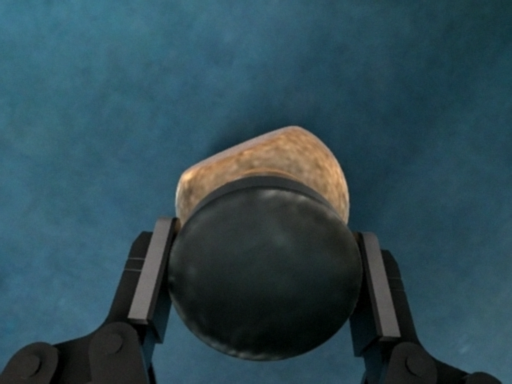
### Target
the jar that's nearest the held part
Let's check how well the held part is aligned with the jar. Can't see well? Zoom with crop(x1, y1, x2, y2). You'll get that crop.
crop(130, 74, 440, 384)
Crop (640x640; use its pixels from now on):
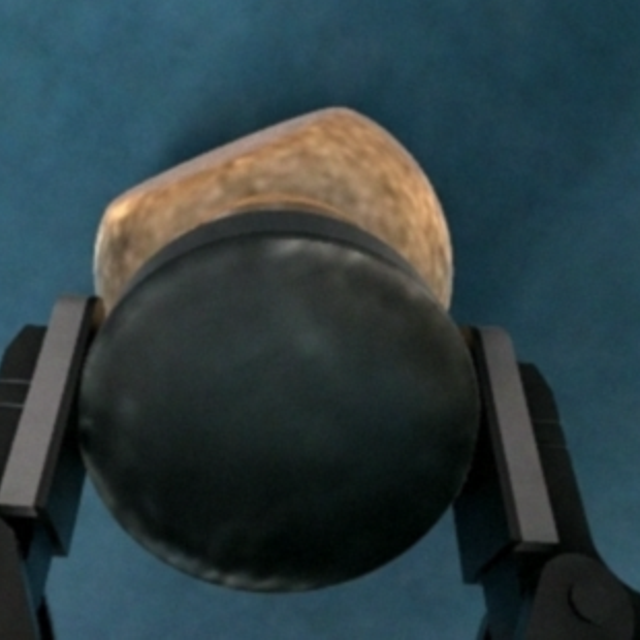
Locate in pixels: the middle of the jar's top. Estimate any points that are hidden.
(278, 339)
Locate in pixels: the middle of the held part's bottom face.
(276, 382)
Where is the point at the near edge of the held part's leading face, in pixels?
(263, 209)
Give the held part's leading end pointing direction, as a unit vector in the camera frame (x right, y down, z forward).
[0.00, -0.27, 0.96]
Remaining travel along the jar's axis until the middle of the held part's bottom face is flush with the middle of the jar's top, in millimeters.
9.1 mm
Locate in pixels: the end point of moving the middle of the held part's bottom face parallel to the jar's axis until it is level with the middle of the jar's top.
(274, 363)
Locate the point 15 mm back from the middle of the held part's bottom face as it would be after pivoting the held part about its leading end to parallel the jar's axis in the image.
(278, 422)
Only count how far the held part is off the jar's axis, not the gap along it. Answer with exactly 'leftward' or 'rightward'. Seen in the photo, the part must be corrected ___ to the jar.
rightward
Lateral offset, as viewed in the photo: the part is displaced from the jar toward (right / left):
Left
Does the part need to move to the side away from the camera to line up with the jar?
No
